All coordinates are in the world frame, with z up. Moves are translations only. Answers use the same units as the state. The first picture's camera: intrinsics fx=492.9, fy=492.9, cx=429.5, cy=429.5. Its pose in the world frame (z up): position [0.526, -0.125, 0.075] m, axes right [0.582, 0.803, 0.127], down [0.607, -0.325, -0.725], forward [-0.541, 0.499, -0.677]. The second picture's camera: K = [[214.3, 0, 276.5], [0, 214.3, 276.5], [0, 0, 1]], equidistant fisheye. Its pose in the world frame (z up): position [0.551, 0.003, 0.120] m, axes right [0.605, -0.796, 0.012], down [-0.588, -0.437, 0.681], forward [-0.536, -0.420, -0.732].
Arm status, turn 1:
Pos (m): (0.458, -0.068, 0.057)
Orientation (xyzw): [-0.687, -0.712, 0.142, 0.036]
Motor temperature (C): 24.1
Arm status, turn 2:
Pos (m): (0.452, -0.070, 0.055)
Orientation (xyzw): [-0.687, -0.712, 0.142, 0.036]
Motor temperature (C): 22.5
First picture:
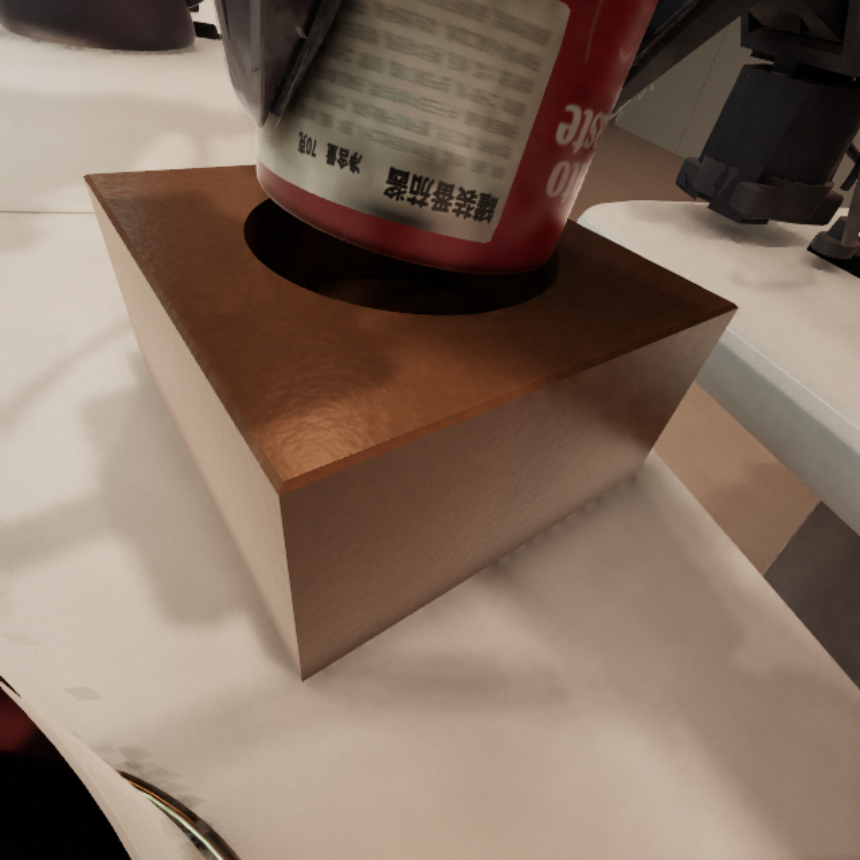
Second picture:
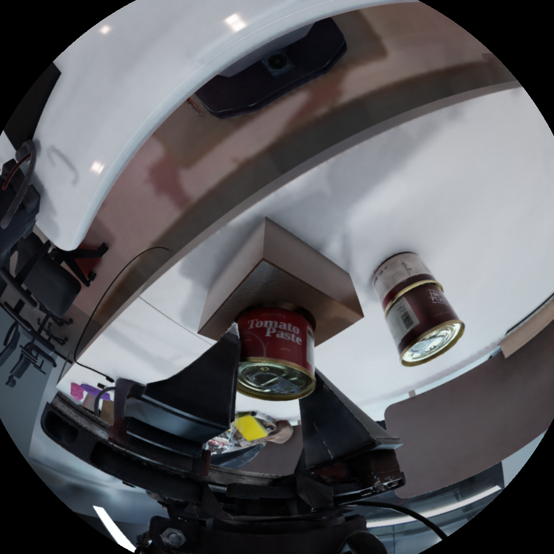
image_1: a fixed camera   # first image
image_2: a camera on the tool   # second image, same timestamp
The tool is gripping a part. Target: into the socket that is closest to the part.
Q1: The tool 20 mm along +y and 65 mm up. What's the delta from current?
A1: (0.000, 0.020, 0.065)
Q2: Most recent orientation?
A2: [-0.687, -0.712, 0.142, 0.036]
